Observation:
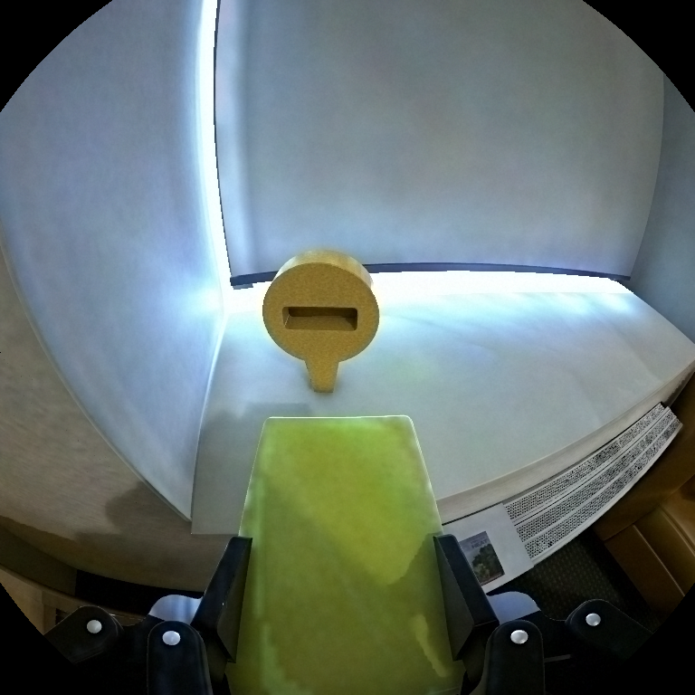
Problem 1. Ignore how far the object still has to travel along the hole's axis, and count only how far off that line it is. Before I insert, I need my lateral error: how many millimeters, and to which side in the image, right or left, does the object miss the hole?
21 mm, right
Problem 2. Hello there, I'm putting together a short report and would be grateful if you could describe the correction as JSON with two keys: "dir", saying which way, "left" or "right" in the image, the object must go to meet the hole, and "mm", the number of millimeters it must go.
{"dir": "left", "mm": 21}
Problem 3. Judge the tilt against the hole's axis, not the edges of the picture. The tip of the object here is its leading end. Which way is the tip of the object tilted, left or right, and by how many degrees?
Left, 3 degrees
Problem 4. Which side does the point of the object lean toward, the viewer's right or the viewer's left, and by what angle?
The viewer's left, 3°
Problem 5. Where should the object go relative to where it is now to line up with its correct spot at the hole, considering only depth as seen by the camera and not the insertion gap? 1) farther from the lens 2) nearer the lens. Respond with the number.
1
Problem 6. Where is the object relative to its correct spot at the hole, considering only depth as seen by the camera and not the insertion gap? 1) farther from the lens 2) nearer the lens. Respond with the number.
2
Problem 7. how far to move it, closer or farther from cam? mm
farther, 31 mm
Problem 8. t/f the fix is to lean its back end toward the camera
false
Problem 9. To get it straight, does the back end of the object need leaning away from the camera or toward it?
Away from the camera
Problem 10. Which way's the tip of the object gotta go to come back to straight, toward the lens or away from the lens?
Toward
